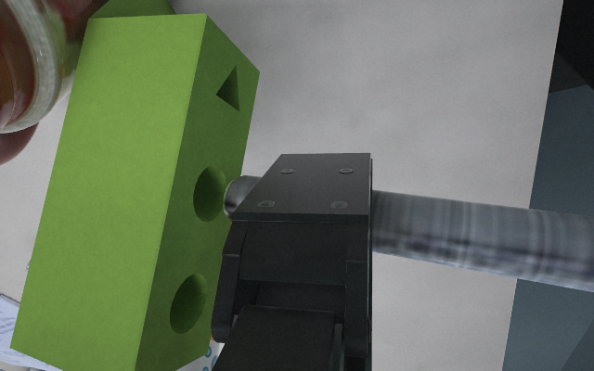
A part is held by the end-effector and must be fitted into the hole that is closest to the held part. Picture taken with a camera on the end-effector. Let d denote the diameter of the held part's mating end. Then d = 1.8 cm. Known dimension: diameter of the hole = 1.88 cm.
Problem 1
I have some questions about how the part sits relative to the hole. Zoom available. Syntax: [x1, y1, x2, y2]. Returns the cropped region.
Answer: [130, 70, 430, 370]
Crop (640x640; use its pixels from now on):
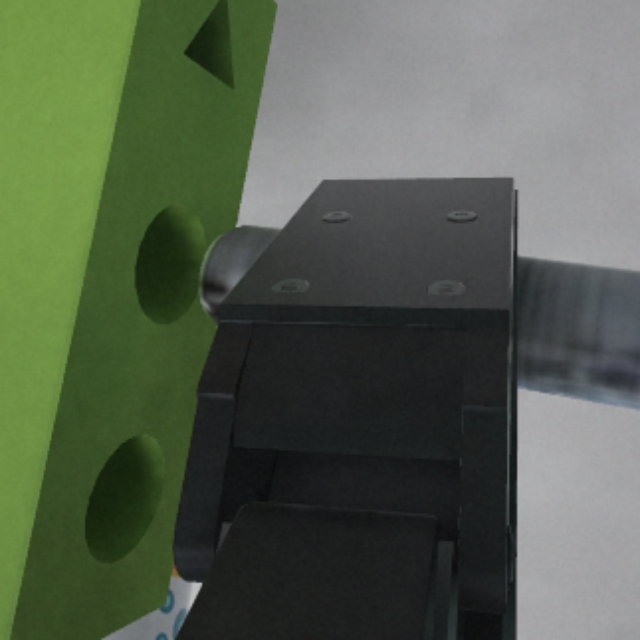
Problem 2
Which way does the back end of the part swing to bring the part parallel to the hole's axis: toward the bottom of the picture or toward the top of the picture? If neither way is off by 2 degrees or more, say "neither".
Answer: neither
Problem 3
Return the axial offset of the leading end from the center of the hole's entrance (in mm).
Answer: 7.1 mm
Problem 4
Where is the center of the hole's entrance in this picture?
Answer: (173, 264)
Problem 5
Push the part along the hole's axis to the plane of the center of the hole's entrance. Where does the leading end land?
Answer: (183, 270)
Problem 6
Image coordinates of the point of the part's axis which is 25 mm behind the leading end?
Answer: (373, 299)
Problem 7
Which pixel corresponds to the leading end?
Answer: (222, 276)
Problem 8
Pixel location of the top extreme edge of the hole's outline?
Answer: (183, 204)
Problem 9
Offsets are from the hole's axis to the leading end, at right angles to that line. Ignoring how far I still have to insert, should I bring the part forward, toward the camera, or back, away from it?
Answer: I should bring it forward.
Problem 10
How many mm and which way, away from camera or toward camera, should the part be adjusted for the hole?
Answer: 3.1 mm toward the camera.
